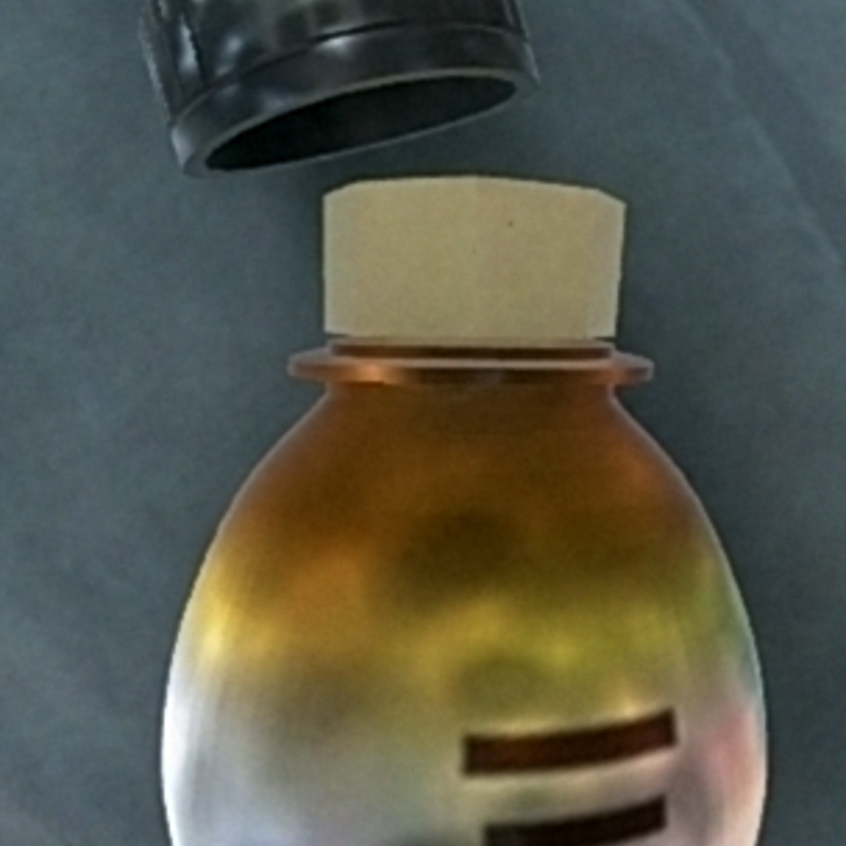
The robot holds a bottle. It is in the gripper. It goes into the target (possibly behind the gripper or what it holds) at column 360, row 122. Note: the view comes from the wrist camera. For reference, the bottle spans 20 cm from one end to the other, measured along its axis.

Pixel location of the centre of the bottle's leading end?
(475, 191)

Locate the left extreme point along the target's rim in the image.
(208, 169)

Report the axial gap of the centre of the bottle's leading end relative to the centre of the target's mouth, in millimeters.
9 mm

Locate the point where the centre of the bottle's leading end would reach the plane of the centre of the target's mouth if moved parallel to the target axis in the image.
(451, 101)

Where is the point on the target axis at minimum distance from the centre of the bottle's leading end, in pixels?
(384, 211)

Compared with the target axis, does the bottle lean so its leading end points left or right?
Right
